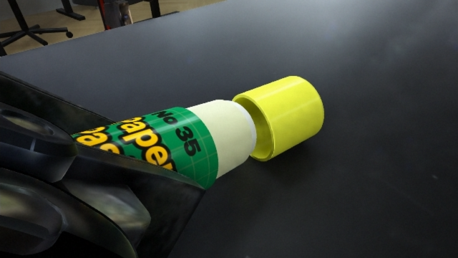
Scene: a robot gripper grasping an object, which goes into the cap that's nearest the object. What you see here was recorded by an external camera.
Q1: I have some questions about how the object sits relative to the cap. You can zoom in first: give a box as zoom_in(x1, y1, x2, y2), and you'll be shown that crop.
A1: zoom_in(80, 30, 290, 240)
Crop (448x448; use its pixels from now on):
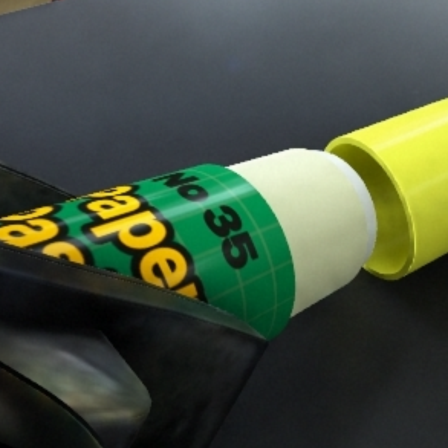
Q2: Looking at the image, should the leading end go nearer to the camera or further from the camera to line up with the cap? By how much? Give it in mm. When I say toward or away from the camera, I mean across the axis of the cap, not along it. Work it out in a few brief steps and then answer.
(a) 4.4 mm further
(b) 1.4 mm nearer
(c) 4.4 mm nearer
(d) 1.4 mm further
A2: Leading end at [324, 213], cap at [362, 210]
Gap along the axis ≈ 8.6 mm
Pushed straight in, it lands at [361, 197]
Its miss has a component of 3.5 px nearer to the camera
Scale that way ≈ 2.53 px/mm
Offset = 3.5 / 2.53 = 1.4 mm
Answer: d
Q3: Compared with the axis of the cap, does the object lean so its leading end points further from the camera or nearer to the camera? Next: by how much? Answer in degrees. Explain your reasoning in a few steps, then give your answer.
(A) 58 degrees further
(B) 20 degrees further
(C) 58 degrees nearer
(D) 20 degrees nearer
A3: If it were straight, the object would be seen about 64° from end-on
It's seen about 44° from end-on
Its tail end leans 64 - 44 = 20° nearer to the camera, so its leading end points further from the camera
Answer: B
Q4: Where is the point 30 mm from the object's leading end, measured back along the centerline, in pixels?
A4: [199, 267]
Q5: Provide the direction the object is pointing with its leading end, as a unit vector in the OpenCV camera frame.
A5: [0.64, -0.27, 0.72]
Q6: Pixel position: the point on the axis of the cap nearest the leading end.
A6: [327, 226]
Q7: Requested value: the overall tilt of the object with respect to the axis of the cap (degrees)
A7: 20 degrees
